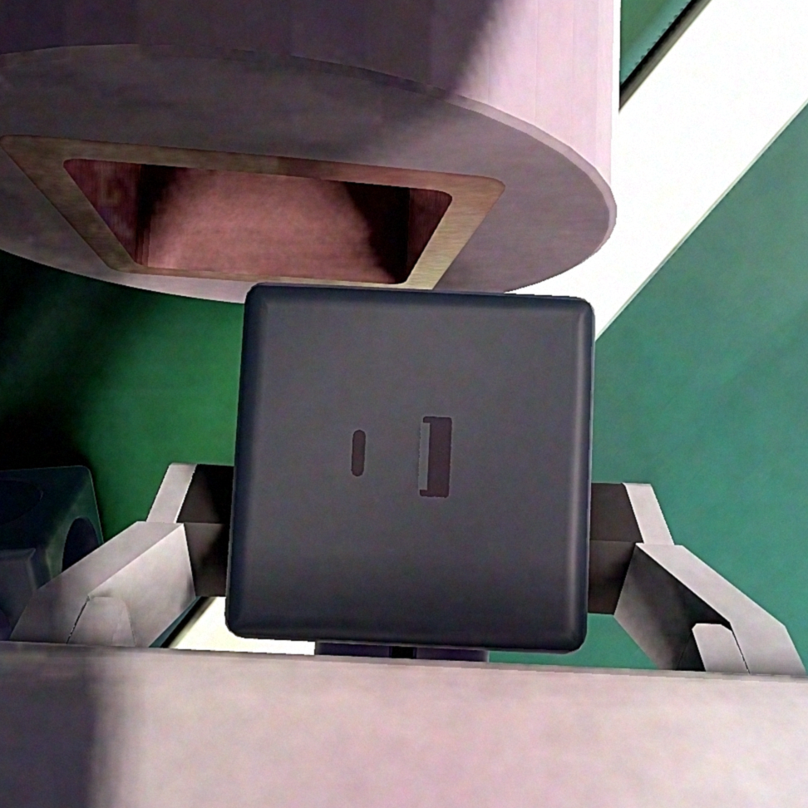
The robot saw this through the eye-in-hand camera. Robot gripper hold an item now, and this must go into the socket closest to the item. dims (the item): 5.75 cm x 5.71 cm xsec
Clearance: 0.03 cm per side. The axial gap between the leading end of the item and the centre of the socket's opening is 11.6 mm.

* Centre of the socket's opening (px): [269, 235]
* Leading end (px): [416, 317]
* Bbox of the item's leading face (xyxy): [251, 274, 591, 346]
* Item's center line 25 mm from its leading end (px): [411, 444]
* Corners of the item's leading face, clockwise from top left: [251, 274], [591, 290], [532, 346], [295, 335]
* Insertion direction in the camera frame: [0.04, -1.00, 0.09]
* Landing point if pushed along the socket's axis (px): [419, 258]
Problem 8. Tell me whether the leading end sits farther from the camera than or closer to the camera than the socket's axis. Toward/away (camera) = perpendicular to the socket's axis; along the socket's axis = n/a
Farther
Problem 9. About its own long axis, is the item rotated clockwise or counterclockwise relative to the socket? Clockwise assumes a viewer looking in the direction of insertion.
Counterclockwise
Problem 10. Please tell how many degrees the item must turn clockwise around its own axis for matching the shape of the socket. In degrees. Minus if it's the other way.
8
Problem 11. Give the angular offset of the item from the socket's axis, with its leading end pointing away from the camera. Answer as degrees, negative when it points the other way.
0
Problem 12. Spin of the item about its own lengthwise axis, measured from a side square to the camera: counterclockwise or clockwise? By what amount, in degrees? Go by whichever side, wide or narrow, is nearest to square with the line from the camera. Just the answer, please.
1° clockwise
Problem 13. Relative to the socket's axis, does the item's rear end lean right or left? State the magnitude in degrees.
0°
